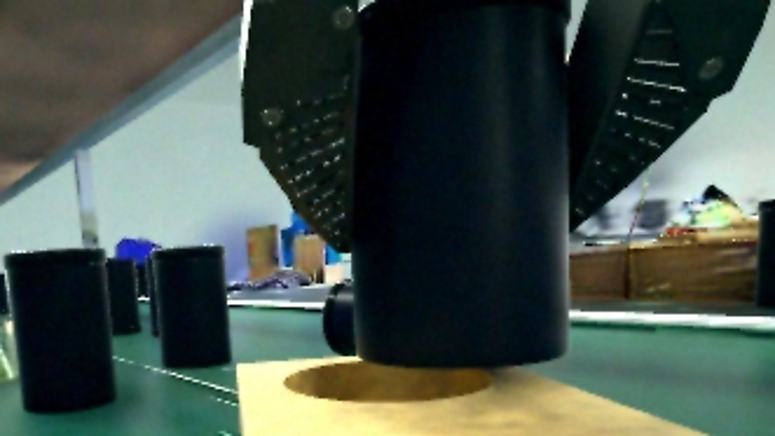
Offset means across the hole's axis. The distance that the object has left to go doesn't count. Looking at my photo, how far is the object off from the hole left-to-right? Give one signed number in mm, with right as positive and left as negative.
+22 mm
